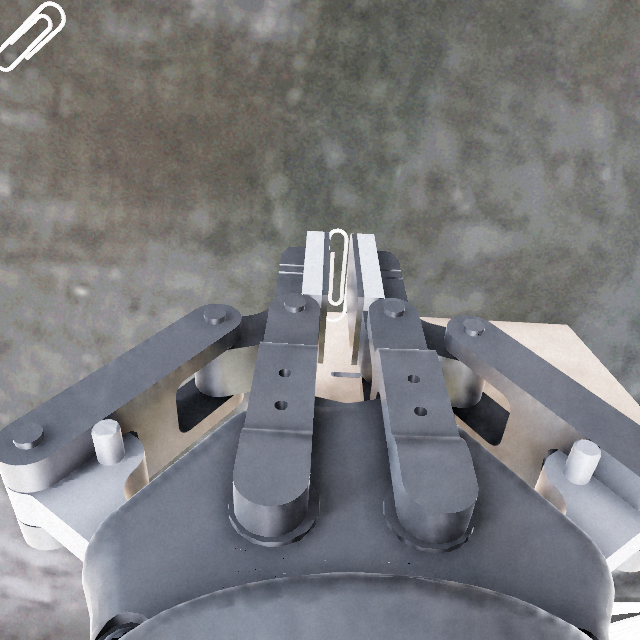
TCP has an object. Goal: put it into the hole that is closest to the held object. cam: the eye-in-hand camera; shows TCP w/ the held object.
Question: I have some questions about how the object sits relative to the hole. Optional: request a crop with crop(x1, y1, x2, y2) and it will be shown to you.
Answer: crop(230, 190, 460, 420)
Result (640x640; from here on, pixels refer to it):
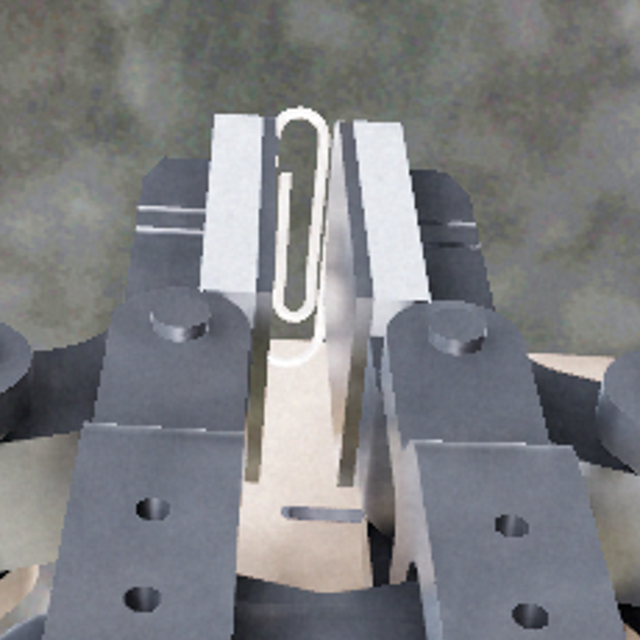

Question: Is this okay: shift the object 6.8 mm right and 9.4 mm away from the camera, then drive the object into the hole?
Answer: Not yet. That move goes the wrong way. Tilt the object's back end 12° towards the camera, pivoting on its leading end. Move the object 6.8 mm right and 9.4 mm towards the camera. Then guide it straight in.

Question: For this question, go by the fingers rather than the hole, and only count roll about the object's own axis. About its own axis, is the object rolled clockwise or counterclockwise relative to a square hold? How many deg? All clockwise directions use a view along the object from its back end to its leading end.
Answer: counterclockwise, 2°
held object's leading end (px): (284, 367)
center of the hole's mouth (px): (333, 514)
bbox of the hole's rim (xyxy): [286, 506, 379, 523]
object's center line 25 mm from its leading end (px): (304, 145)
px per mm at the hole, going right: 9.0
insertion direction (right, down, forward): [-0.06, 0.91, 0.41]
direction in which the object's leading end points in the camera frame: [-0.08, 0.97, 0.22]
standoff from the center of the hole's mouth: 13.2 mm
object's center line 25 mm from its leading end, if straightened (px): (300, 154)
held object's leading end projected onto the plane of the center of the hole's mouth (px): (276, 470)
